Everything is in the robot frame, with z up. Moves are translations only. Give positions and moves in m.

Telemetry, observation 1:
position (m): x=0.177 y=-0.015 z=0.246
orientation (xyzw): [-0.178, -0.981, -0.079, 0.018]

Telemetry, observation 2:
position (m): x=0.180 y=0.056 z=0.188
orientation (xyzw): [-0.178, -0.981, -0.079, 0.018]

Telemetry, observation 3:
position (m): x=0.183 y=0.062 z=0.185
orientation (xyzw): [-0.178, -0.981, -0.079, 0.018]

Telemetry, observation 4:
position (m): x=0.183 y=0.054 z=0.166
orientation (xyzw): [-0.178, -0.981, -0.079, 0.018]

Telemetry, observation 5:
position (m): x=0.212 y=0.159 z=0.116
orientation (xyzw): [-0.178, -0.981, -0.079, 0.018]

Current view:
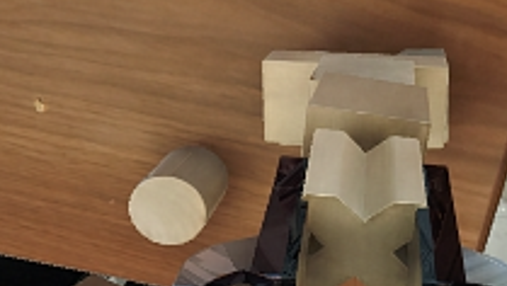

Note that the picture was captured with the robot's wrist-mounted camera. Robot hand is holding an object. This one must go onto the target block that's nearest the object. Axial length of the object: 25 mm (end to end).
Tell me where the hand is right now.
x=0.212 y=0.159 z=0.116

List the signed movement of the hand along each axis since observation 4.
x=0.029 y=0.105 z=-0.050
